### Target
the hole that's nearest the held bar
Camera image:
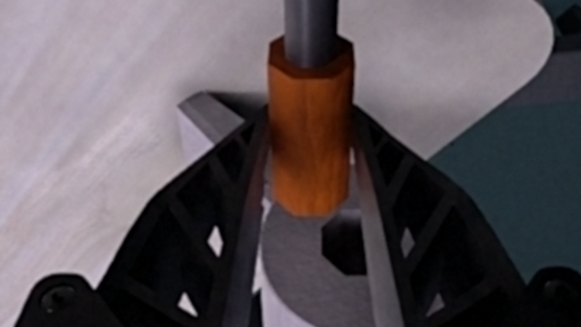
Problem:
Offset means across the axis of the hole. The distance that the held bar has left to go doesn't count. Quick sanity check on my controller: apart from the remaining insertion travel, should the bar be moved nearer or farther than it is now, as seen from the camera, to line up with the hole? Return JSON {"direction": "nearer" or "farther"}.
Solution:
{"direction": "farther"}
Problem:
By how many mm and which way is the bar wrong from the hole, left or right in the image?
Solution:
12.4 mm left
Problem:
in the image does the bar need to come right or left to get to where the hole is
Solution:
right
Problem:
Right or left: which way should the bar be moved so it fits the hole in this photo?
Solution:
right
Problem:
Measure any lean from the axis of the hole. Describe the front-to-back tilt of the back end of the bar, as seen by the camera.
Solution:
Leaning away from the camera
